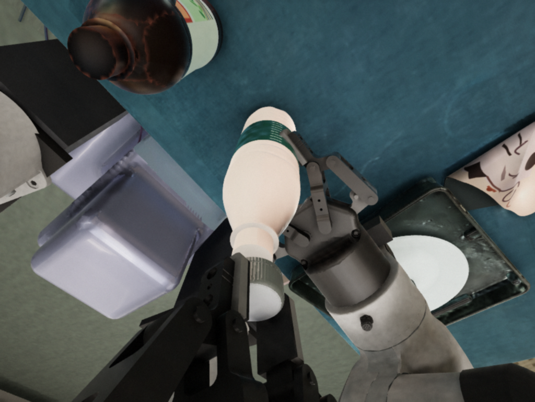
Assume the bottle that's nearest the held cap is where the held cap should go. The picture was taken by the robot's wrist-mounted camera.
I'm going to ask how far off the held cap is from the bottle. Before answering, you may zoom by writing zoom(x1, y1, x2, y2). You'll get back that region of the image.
zoom(210, 210, 330, 330)
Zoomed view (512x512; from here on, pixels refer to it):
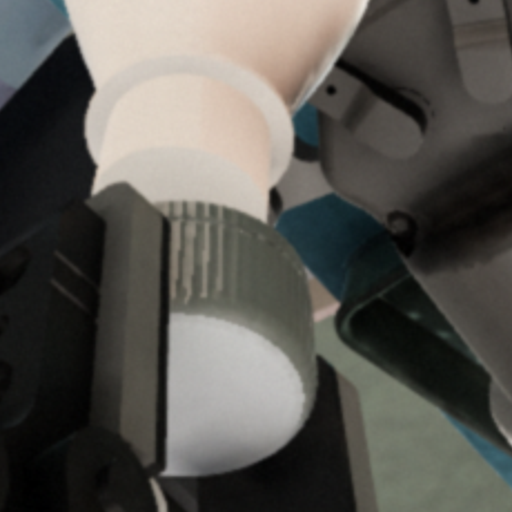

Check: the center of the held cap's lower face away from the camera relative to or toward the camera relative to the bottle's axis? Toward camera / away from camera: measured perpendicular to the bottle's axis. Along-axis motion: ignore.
toward

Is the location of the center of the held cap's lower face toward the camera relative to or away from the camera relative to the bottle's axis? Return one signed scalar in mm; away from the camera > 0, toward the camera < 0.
-2

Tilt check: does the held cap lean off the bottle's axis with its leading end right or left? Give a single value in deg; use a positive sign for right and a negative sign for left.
-3

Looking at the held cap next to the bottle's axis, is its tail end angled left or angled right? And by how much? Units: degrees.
right, 3 deg
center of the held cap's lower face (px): (186, 289)
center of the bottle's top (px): (178, 213)
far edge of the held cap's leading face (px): (174, 369)
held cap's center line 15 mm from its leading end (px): (179, 384)
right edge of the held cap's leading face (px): (308, 300)
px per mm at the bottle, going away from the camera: 5.0
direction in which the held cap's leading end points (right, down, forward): [0.01, -0.54, 0.84]
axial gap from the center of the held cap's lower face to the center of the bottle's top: 15 mm
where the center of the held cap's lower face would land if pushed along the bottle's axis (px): (196, 207)
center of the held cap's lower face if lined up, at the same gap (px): (166, 295)
